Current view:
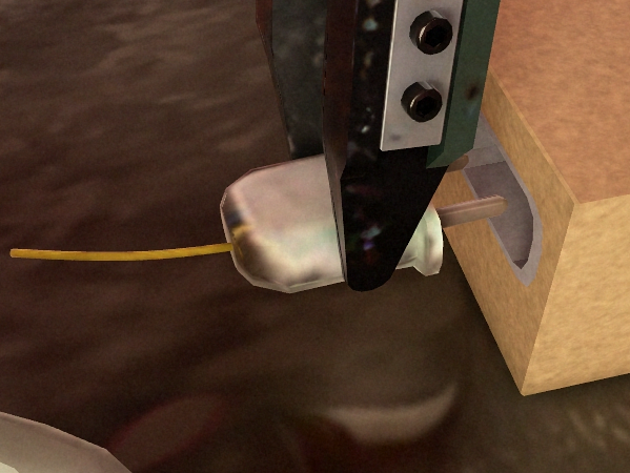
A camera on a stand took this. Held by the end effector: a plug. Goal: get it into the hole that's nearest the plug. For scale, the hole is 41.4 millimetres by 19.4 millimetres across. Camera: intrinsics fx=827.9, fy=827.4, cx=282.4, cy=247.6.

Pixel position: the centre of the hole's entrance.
(492, 181)
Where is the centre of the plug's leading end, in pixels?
(485, 180)
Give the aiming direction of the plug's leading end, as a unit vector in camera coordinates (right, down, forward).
[0.96, -0.22, 0.14]
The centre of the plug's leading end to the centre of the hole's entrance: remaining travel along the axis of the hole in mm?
6.5 mm
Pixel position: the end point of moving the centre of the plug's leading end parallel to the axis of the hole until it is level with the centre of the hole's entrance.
(516, 174)
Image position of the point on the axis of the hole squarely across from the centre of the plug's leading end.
(463, 187)
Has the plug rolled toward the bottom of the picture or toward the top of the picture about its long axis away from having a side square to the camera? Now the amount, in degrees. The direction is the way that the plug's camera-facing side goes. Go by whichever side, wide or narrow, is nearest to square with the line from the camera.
36 degrees down
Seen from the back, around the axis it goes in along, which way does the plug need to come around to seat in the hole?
Clockwise
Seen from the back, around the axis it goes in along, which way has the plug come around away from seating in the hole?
Counterclockwise
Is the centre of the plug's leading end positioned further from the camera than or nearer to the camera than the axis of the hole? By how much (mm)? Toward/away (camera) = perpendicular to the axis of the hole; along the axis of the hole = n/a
14.4 mm nearer
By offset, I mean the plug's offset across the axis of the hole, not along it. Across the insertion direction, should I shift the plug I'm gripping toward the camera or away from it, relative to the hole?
I should shift it away from the camera.
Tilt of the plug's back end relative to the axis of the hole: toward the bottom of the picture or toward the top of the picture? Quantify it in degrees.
2 degrees down
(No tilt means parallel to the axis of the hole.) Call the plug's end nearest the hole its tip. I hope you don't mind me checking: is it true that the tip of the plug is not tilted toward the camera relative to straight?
Yes
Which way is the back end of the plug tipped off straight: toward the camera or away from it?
The back end is tipped toward the camera.
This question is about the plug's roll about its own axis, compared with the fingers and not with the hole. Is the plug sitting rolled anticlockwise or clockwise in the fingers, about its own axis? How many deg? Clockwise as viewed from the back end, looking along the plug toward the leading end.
1 degree anticlockwise
